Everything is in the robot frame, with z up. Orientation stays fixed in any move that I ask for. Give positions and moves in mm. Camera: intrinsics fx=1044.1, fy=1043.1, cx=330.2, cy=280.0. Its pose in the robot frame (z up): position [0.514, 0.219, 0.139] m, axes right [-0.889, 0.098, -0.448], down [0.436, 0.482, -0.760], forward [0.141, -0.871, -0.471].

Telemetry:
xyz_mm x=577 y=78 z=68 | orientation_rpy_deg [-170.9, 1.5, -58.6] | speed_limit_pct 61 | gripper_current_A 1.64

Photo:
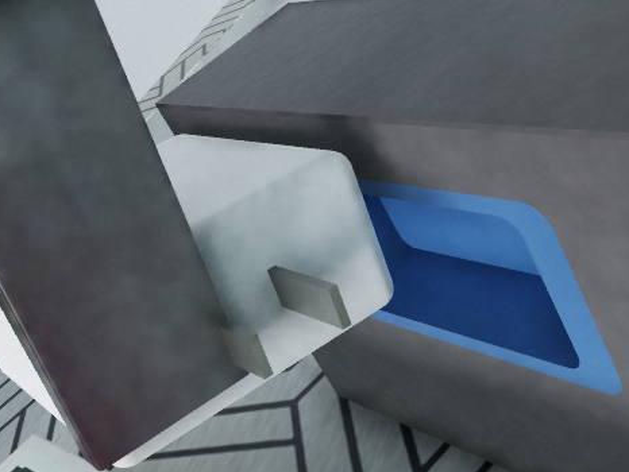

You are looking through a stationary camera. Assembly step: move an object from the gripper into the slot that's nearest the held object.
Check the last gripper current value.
1.64 A
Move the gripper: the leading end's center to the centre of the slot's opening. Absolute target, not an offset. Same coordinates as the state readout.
x=561 y=91 z=53
